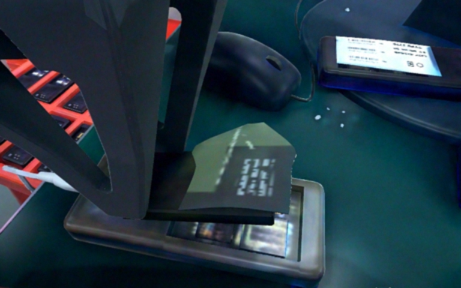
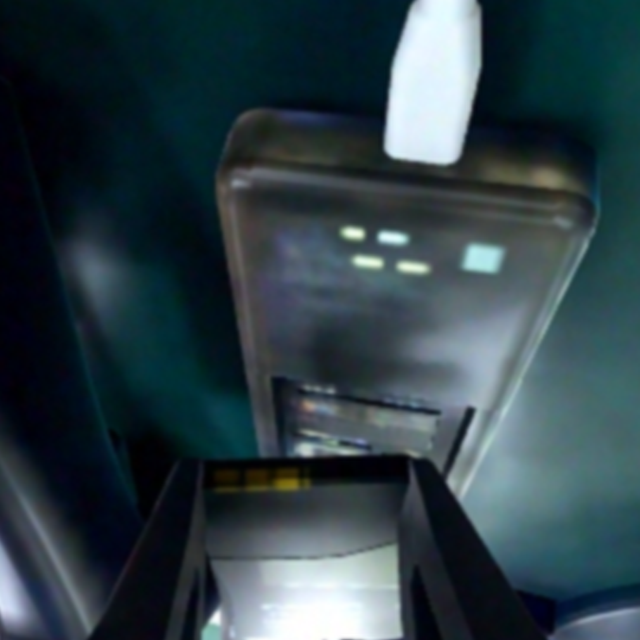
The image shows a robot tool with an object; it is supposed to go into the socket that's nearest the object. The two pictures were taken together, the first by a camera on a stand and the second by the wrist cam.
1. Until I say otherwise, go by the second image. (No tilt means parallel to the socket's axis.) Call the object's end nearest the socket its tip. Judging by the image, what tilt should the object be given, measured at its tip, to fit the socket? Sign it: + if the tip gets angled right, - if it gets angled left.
11°
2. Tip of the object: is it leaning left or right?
Left.
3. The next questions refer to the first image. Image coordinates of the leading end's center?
(206, 188)
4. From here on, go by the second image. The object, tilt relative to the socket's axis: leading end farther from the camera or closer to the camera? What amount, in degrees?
12 deg farther
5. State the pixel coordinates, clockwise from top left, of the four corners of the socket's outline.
(268, 374), (478, 406), (431, 518), (282, 492)
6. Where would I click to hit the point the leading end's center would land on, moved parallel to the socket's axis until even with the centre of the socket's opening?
(328, 425)
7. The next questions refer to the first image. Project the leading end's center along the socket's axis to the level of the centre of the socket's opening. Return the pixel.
(208, 219)
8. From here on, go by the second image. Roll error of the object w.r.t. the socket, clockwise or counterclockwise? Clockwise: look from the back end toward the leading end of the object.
counterclockwise
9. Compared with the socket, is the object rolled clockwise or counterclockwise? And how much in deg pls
2 deg counterclockwise
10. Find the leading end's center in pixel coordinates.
(305, 540)
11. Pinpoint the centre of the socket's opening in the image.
(362, 457)
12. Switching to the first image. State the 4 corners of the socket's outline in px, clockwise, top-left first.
(190, 167), (304, 186), (300, 262), (165, 235)
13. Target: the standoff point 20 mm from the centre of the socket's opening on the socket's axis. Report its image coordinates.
(241, 184)
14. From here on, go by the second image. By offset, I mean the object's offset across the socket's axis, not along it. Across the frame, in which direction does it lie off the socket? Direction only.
left
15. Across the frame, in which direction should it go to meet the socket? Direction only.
right
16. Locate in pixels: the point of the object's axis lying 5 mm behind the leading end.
(306, 565)
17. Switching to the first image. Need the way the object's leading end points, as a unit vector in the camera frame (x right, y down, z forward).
[0.14, 0.82, 0.56]
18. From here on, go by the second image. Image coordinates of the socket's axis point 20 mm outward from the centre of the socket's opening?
(346, 547)
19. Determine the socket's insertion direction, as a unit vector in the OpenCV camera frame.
[0.22, -0.87, 0.43]
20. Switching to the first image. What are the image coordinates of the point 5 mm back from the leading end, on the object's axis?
(203, 178)
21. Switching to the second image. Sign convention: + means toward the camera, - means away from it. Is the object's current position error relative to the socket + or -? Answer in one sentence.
The error is +.
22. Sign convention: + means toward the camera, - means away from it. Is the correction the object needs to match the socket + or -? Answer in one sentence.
The correction is -.
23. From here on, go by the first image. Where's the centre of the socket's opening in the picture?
(239, 209)
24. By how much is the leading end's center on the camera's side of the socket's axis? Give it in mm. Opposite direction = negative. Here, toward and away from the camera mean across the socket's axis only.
4.5
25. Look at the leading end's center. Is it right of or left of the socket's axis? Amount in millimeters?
13.5 mm left
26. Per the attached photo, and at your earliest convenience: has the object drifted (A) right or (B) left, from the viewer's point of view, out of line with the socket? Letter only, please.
B
